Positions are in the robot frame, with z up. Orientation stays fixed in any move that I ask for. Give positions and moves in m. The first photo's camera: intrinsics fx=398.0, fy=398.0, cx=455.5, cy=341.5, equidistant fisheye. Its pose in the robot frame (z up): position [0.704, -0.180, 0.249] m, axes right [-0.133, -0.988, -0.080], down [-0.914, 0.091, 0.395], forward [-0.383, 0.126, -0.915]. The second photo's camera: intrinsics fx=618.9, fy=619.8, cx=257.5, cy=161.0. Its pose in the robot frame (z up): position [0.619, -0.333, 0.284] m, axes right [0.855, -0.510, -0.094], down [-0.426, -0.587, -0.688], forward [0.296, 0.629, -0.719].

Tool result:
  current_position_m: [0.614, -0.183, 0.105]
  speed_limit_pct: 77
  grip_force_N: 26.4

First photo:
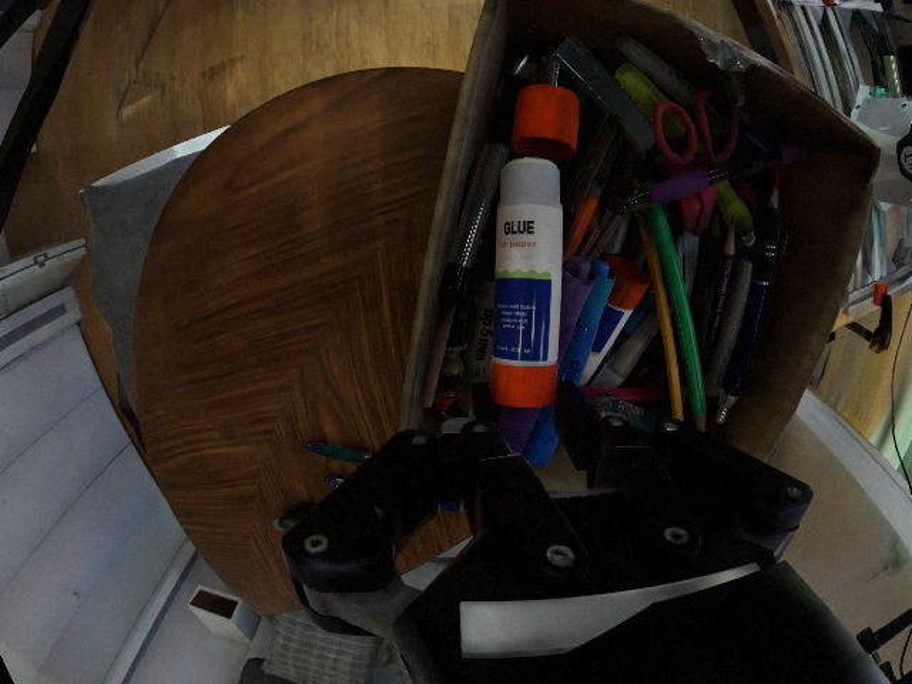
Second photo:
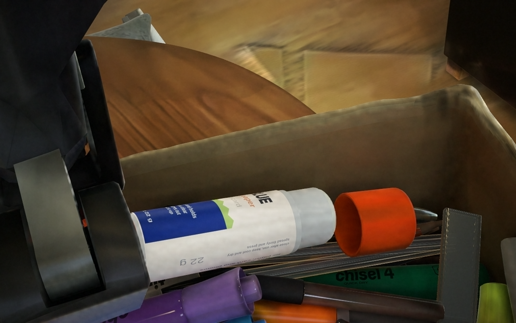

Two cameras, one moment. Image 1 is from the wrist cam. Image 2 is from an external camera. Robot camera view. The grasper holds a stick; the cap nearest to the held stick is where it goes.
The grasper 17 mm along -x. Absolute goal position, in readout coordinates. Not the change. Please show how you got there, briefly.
Now at [0.614, -0.183, 0.105]
Move by [-0.017, 0.000, 0.000]
x: 0.614 - 0.017 = 0.597
y: -0.183 + 0.000 = -0.183
z: 0.105 + 0.000 = 0.105
=> [0.597, -0.183, 0.105]
